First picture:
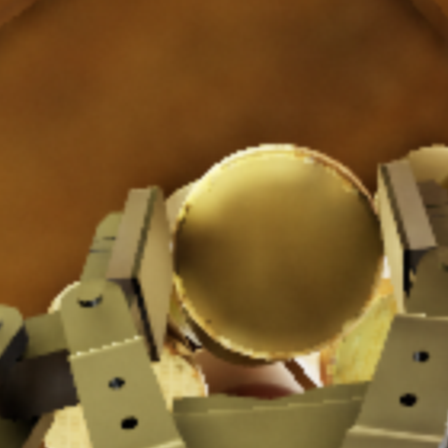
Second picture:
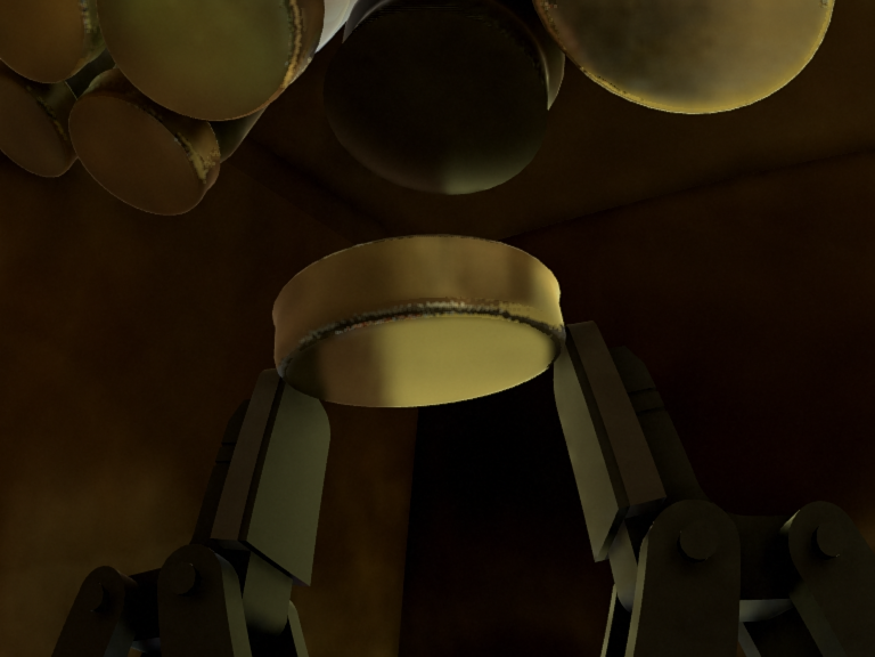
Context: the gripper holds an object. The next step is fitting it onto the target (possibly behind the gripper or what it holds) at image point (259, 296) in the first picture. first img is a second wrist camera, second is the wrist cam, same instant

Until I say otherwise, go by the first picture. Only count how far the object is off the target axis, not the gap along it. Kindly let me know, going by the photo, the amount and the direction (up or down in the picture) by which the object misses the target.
Up, 20 mm
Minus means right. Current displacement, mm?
3 mm
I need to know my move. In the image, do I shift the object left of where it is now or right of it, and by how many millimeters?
Right of it, 3 mm
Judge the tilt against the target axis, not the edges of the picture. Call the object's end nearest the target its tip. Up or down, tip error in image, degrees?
Down 4°
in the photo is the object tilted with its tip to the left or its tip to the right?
right
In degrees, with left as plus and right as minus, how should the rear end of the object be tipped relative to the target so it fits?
-16°
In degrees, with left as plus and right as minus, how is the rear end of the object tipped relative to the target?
+16°
